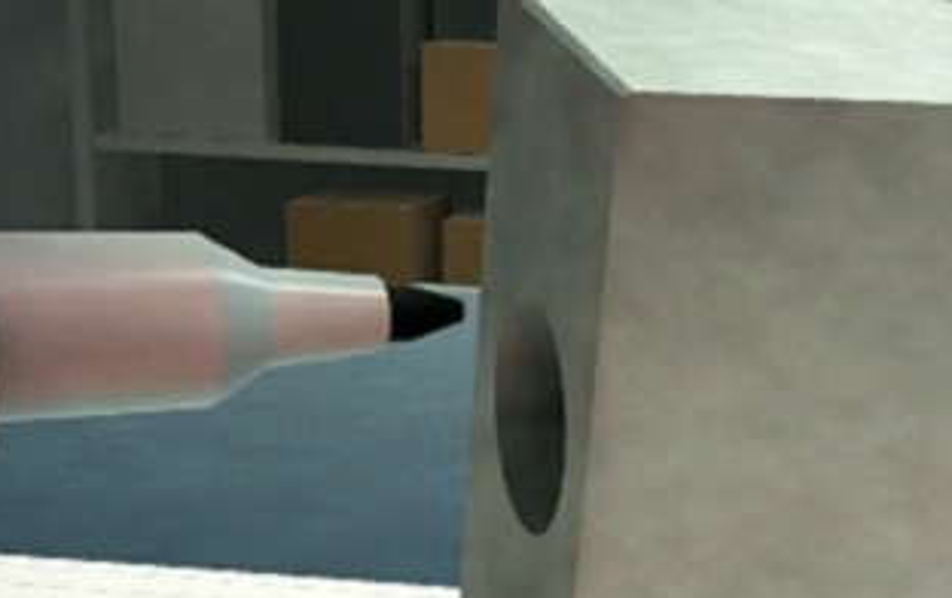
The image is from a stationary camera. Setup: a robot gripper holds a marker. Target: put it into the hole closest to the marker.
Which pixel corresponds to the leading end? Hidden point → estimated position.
(461,310)
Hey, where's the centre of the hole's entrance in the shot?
(528,414)
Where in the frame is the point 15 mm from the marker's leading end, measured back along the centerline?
(247,318)
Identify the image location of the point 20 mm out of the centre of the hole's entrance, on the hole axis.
(254,423)
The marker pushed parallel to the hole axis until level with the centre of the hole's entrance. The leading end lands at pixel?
(546,309)
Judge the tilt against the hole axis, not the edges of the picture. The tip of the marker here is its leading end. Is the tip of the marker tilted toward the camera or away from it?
away
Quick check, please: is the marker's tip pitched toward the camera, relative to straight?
No
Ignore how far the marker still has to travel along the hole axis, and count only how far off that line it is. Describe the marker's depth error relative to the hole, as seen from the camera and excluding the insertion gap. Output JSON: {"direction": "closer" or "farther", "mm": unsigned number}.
{"direction": "closer", "mm": 6}
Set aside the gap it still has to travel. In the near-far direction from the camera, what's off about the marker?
It's too near the camera.
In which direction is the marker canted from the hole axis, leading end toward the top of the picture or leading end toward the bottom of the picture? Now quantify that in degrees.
1 deg up
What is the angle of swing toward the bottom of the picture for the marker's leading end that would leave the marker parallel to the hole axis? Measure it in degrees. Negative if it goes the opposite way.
1
